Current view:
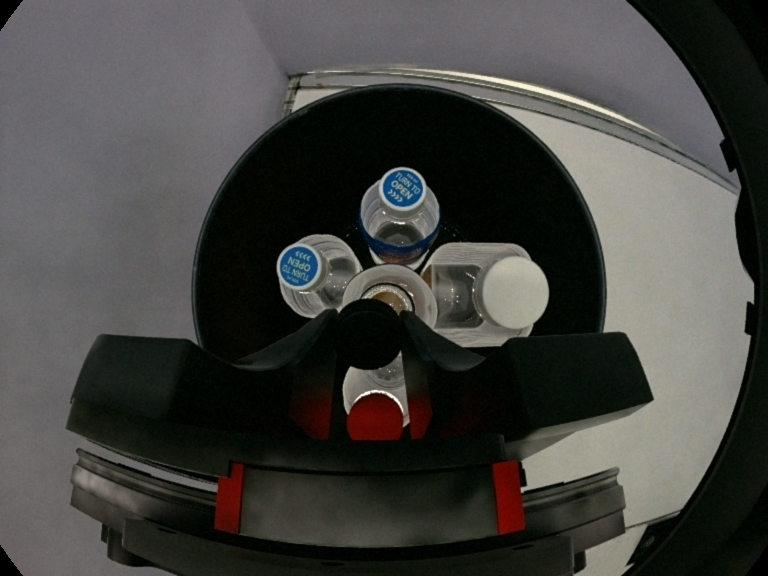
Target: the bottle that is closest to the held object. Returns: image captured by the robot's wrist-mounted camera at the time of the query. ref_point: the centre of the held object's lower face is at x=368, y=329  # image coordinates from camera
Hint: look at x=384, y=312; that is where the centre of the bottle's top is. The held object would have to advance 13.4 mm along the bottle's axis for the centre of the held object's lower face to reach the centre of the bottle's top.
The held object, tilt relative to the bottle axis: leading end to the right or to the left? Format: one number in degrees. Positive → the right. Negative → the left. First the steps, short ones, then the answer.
Leading end at x=368, y=329
10 mm back along its center line: x=367, y=340
If it were straight, that would be at x=365, y=331
The difference has a component of 2.0 px to the right
At about 2.4 px/mm, that's 2.0 / 2.4 = 0.8 mm
Its rear end leans asin(0.8 / 10) = 5° that way, so its leading end points to the left
Answer: -5
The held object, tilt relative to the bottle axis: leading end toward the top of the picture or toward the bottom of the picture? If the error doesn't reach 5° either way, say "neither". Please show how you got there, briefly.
Leading end at x=368, y=329
10 mm back along its center line: x=367, y=340
If it were straight, that would be at x=365, y=331
The difference has a component of 9.0 px toward the bottom of the picture
At about 2.39 px/mm, that's 9.0 / 2.39 = 3.8 mm
Its rear end leans asin(3.8 / 10) = 22° that way, so its leading end points toward the top of the picture
Answer: up
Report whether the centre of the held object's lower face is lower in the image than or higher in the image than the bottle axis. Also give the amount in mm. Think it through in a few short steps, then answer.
Leading end at x=368, y=329, bottle at x=384, y=312
Gap along the axis ≈ 13.4 mm
Pushed straight on, it lands at x=371, y=326
Its miss has a component of 14.0 px toward the bottom of the picture
Scale that way ≈ 2.06 px/mm
Offset = 14.0 / 2.06 = 6.8 mm
Answer: lower, 6.8 mm
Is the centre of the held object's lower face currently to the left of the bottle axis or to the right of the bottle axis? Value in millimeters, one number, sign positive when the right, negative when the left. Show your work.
Leading end at x=368, y=329, bottle at x=384, y=312
Gap along the axis ≈ 13.4 mm
Pushed straight on, it lands at x=371, y=326
Its miss has a component of 13.1 px to the left
Scale that way ≈ 2.06 px/mm
Offset = 13.1 / 2.06 = 6.4 mm
Answer: -6.4
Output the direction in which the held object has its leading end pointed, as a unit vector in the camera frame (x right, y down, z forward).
[-0.03, -0.34, 0.94]
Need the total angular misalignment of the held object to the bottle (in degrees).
23°
